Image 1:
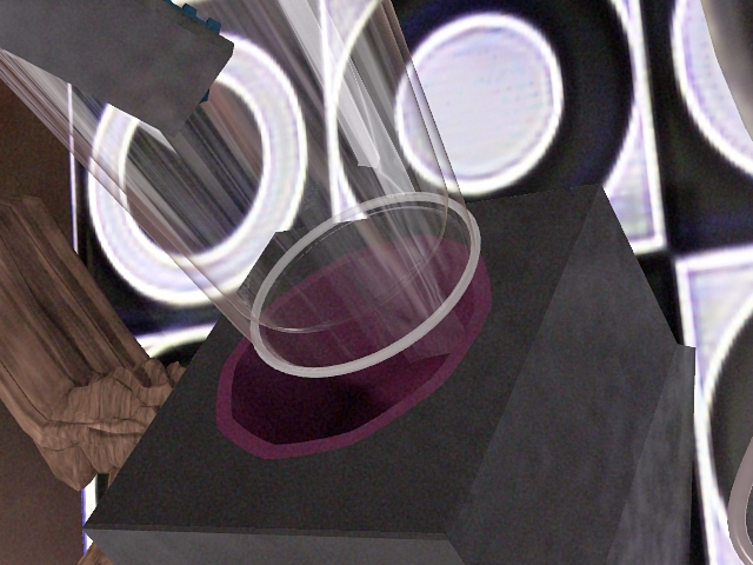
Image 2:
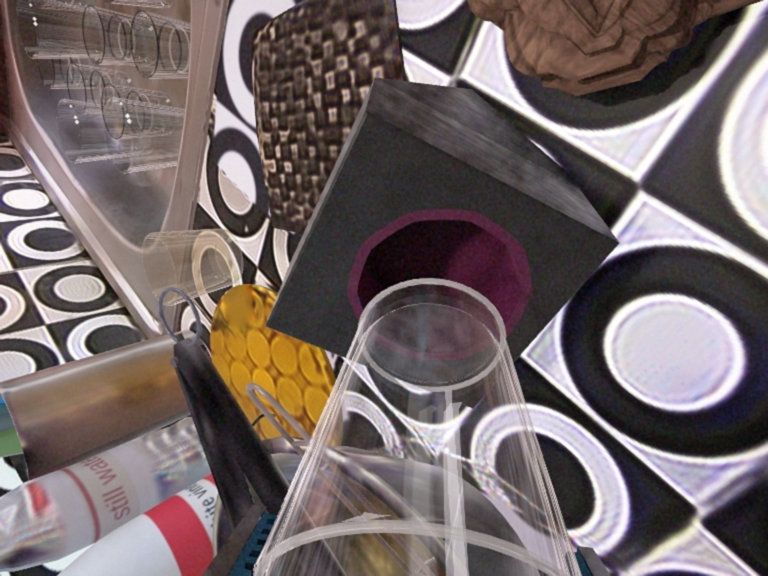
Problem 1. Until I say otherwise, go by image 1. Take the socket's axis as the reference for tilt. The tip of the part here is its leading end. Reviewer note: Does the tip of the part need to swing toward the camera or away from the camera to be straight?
The tip needs to swing 4° toward the camera.
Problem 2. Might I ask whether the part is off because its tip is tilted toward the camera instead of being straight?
No
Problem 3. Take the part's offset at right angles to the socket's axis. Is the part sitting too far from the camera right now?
No
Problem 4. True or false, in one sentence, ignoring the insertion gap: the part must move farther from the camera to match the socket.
True, it must move farther from the camera.
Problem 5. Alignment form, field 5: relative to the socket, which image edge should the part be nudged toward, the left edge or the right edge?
Left edge
